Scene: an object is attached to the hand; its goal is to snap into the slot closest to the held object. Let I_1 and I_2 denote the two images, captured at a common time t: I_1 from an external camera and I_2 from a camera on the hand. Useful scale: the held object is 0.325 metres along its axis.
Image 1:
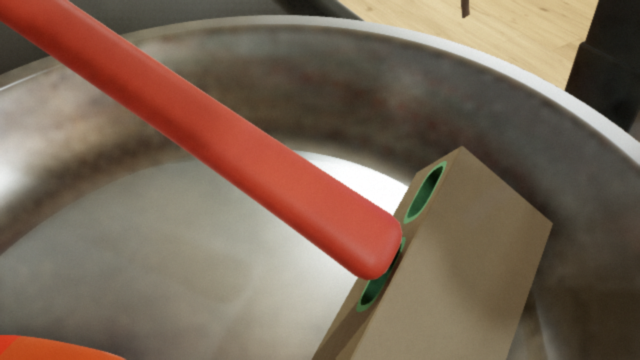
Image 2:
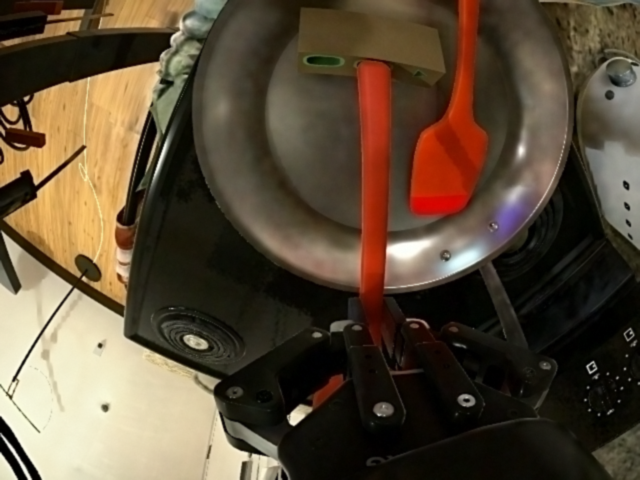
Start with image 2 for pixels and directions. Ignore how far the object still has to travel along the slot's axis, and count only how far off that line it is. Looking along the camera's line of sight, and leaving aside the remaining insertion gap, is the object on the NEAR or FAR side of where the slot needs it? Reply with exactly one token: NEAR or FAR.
NEAR
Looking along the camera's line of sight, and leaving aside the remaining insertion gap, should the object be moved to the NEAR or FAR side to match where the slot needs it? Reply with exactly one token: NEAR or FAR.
FAR
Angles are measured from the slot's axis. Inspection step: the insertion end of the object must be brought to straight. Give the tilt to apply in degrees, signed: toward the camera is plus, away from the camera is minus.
-6.6°
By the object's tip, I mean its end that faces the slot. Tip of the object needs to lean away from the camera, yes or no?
Yes
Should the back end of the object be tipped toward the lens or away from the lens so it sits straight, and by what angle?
Toward the lens, 6.6°
